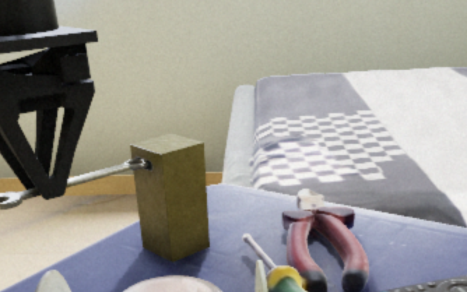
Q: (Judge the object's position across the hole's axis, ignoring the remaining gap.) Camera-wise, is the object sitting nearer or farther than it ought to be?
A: nearer
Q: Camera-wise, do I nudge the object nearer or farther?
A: farther
